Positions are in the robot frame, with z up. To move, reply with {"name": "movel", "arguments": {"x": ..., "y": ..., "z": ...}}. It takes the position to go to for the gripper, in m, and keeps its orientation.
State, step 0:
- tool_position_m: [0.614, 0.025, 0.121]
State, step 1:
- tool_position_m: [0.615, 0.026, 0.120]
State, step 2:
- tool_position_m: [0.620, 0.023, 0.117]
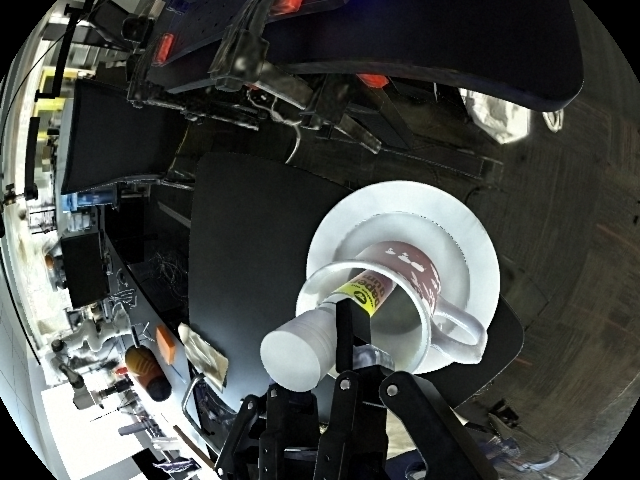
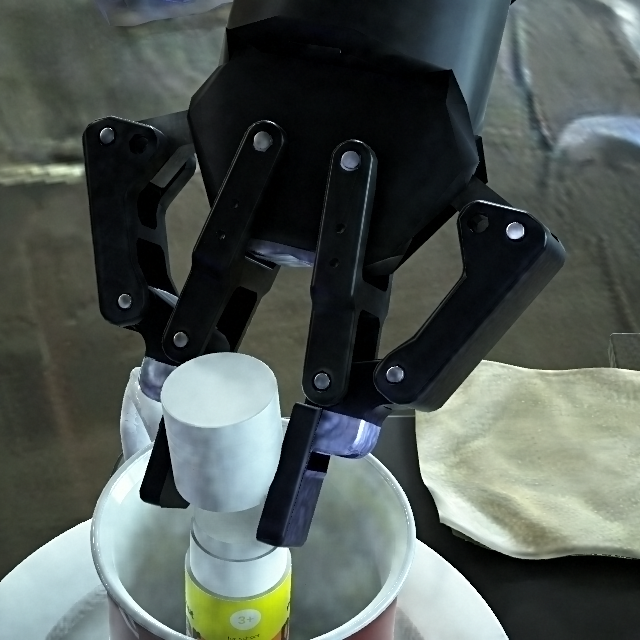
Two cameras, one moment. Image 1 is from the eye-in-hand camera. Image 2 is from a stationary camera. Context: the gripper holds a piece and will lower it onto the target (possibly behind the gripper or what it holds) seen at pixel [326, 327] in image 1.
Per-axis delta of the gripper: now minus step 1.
[0.005, -0.003, -0.003]
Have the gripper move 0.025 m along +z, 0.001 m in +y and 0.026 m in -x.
{"name": "movel", "arguments": {"x": 0.594, "y": 0.024, "z": 0.142}}
